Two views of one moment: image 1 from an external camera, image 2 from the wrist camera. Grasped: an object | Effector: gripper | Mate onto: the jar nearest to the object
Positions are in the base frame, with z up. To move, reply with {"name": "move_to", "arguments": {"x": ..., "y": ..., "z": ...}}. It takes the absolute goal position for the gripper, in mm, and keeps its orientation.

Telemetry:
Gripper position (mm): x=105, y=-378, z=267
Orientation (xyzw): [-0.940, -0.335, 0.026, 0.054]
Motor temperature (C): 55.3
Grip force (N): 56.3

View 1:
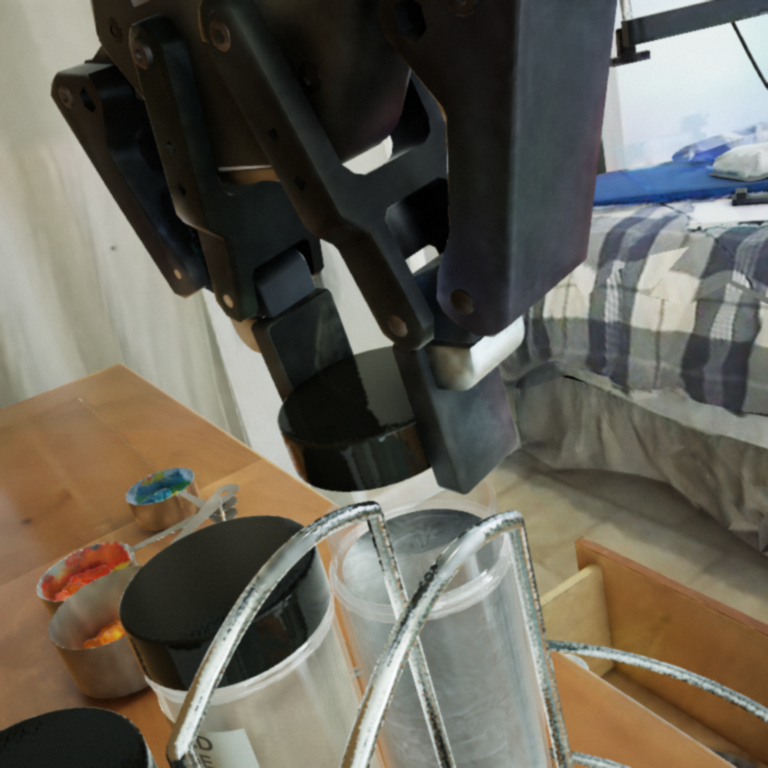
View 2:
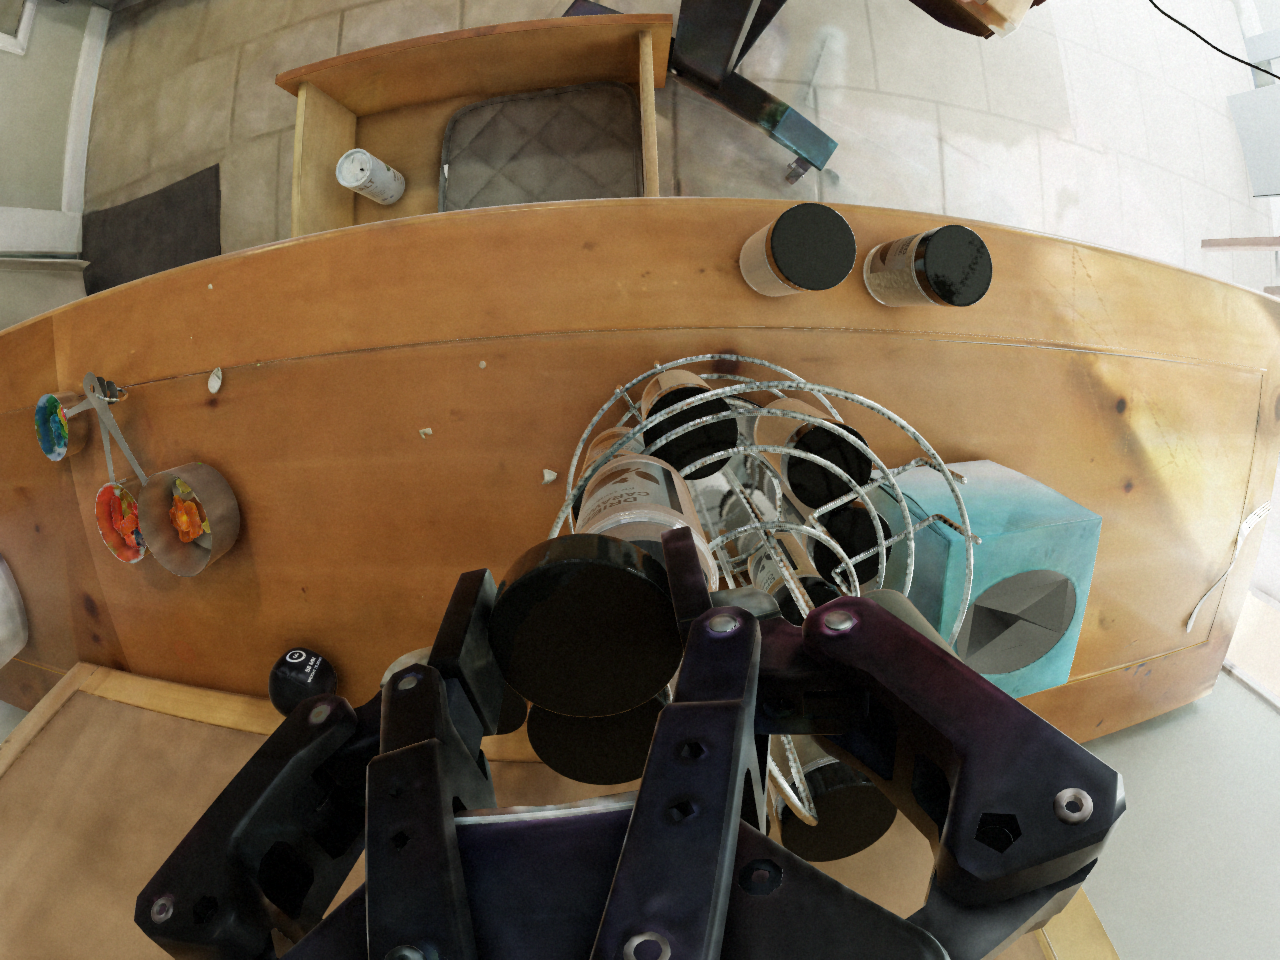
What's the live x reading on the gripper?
105

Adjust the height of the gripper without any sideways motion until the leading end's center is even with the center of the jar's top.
{"name": "move_to", "arguments": {"x": 105, "y": -378, "z": 254}}
